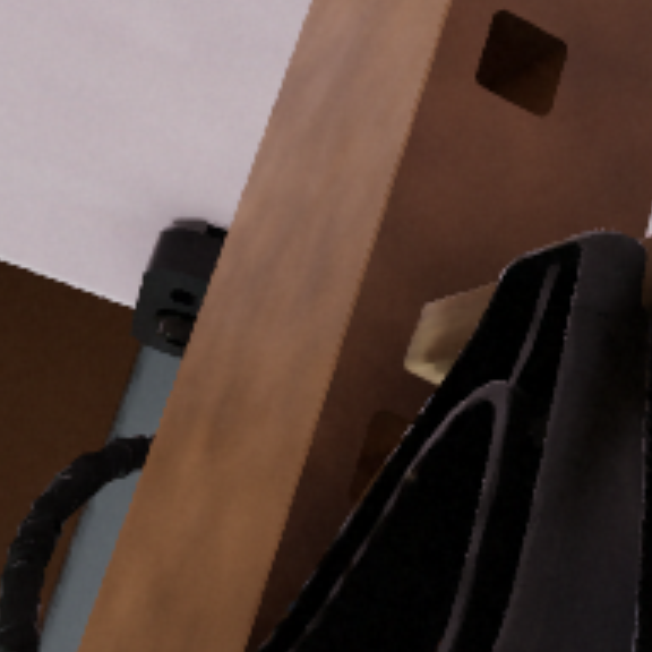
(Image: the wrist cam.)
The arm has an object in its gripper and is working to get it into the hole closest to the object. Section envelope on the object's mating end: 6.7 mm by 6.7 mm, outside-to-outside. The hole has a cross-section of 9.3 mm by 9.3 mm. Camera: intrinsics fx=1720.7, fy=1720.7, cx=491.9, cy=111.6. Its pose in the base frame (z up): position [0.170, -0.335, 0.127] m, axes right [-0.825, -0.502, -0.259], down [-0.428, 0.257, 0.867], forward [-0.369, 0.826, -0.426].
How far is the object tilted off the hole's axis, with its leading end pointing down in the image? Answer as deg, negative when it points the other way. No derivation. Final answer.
-1

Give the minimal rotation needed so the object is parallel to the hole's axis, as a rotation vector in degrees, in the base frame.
[1, 0, 0]

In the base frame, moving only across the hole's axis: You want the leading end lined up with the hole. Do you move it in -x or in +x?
-x

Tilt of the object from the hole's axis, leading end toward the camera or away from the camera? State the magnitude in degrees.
0°

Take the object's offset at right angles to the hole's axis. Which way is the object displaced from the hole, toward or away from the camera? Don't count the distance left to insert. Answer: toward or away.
away

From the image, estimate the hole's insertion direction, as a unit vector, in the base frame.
[0.00, 1.00, 0.00]

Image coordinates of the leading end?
[439, 350]

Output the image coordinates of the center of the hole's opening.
[403, 470]

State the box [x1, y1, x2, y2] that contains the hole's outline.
[345, 405, 458, 537]

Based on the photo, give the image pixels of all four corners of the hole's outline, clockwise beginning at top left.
[374, 405], [458, 440], [431, 537], [345, 502]

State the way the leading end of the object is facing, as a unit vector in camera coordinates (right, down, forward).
[-0.50, 0.24, 0.83]

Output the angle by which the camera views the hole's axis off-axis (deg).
28°

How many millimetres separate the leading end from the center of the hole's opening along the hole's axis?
8.3 mm

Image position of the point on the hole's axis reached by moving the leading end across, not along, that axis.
[446, 463]

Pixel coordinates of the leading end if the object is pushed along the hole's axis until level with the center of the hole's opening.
[397, 363]
